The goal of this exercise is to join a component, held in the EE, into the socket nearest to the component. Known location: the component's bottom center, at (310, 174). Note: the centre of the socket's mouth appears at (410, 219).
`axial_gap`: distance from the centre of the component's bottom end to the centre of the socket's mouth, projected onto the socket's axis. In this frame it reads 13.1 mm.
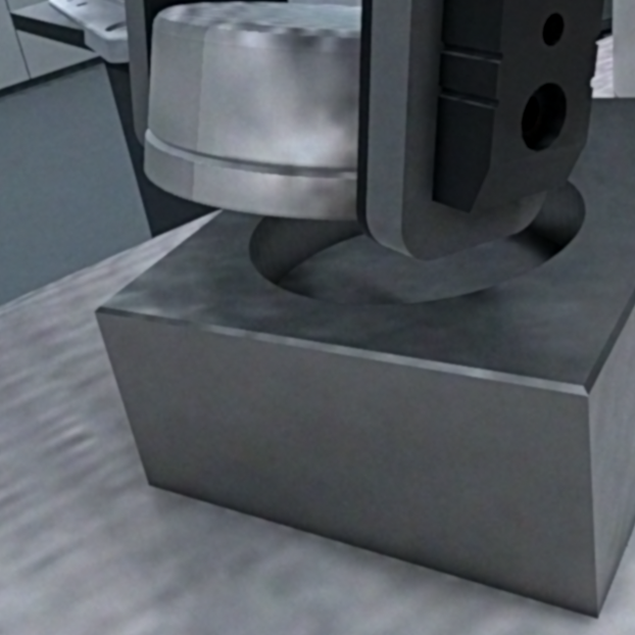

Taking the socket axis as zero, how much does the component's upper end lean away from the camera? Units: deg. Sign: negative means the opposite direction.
8

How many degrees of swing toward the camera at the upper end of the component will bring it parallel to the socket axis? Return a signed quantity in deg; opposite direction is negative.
8

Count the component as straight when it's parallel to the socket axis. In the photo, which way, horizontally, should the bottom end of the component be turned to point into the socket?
Right

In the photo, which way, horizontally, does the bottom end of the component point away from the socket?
Left

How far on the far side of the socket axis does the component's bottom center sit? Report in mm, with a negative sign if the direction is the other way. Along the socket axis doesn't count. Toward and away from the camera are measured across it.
-10

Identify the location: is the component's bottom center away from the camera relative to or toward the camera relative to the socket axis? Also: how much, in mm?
toward, 10 mm

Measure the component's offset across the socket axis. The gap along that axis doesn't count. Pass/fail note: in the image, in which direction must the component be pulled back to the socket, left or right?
Right
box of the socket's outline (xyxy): [248, 154, 585, 304]
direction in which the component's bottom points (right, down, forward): [-0.04, 0.94, 0.34]
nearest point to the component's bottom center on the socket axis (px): (398, 130)
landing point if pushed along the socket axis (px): (326, 267)
